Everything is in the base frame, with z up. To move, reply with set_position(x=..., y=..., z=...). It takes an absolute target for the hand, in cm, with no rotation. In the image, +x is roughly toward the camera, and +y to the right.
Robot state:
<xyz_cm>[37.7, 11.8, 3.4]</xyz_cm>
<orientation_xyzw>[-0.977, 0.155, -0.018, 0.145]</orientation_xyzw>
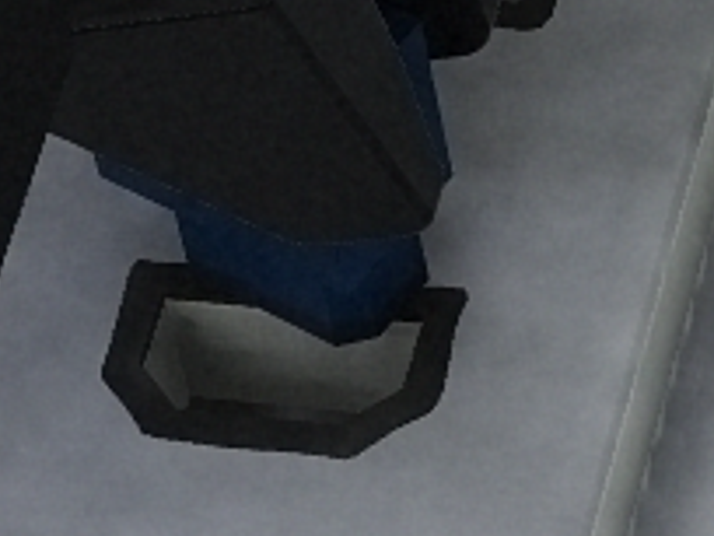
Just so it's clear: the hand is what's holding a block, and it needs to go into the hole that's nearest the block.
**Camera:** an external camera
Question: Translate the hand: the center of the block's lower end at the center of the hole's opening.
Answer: set_position(x=38.4, y=11.6, z=3.3)

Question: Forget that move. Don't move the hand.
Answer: set_position(x=37.7, y=11.8, z=3.4)

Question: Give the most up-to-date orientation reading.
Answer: [-0.977, 0.155, -0.018, 0.145]
